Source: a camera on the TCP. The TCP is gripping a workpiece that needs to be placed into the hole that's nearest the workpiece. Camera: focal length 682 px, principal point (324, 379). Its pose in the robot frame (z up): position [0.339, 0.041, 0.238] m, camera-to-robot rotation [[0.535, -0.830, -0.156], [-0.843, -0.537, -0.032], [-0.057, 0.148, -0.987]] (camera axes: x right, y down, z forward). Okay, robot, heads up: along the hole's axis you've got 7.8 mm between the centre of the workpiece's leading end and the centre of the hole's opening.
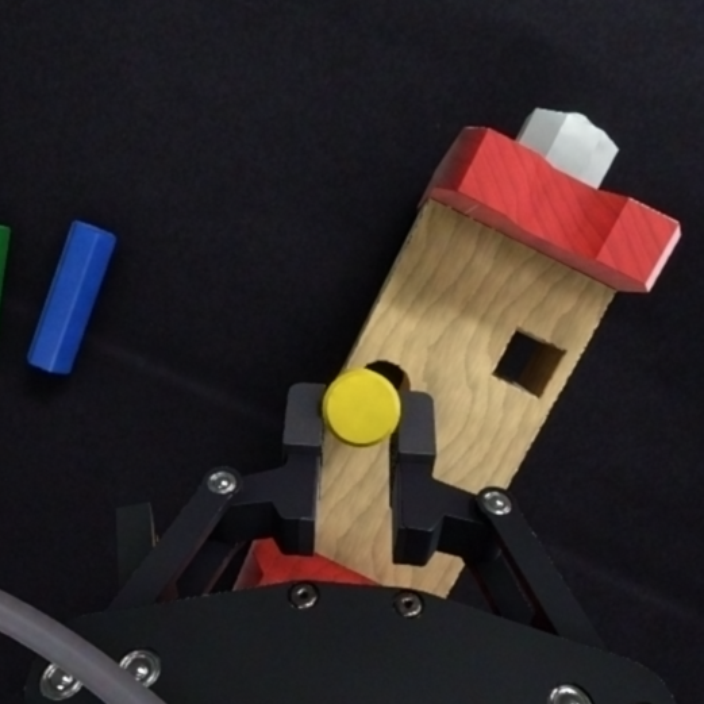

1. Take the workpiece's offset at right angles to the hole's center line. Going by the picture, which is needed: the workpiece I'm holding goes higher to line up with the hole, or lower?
higher
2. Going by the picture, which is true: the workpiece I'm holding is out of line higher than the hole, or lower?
lower
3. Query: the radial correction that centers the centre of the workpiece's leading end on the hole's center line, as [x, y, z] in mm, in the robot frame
[4.3, -5.4, 0.0]
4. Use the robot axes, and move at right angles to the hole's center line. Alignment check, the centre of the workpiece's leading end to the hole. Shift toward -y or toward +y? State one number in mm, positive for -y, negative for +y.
5.4
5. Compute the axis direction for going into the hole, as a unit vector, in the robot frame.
[0.00, 0.00, -1.00]
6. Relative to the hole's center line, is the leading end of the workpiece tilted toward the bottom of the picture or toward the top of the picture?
down
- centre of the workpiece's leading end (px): (357, 395)
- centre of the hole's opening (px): (381, 388)
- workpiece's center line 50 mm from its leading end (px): (361, 408)
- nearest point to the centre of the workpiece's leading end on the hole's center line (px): (382, 393)
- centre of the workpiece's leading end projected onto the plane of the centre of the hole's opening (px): (357, 390)
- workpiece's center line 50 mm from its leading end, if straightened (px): (355, 437)
